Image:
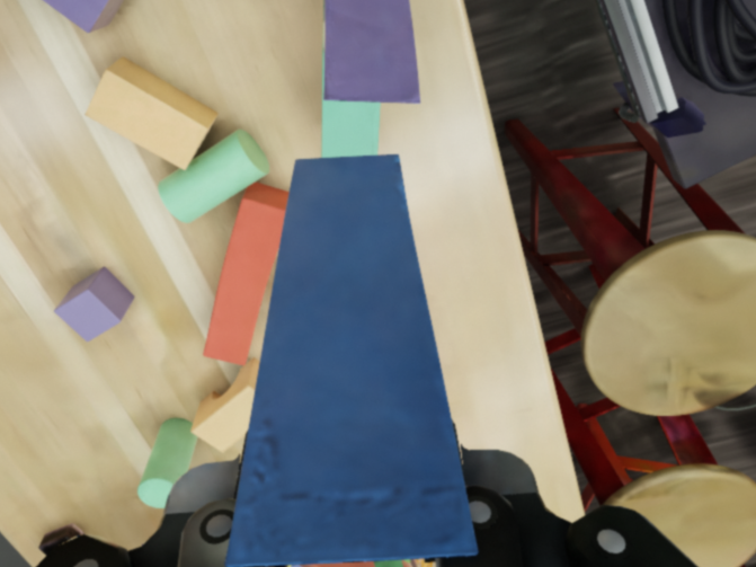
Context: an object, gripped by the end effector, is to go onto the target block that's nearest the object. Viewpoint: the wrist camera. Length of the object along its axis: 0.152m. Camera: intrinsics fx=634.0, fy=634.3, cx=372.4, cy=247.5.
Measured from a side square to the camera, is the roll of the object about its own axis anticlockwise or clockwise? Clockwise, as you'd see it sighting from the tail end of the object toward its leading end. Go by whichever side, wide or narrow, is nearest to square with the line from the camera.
Anticlockwise
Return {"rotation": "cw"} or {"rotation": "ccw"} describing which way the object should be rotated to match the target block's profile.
{"rotation": "cw"}
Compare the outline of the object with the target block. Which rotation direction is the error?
Counterclockwise
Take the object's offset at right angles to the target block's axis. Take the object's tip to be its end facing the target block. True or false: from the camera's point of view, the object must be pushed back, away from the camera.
False
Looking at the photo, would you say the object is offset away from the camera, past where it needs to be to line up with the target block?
Yes
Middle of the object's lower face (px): (351, 249)
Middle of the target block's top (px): (351, 101)
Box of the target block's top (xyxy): [320, 29, 385, 167]
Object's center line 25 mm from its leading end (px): (351, 284)
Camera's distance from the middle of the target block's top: 40.4 cm
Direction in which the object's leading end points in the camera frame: [-0.03, -0.48, 0.87]
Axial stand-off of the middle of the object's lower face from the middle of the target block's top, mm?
Hard to tell when looking along the axis: roughly 156 to 198 mm. A look from the side would settle it.
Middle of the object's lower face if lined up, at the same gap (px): (352, 229)
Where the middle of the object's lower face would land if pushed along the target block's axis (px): (351, 114)
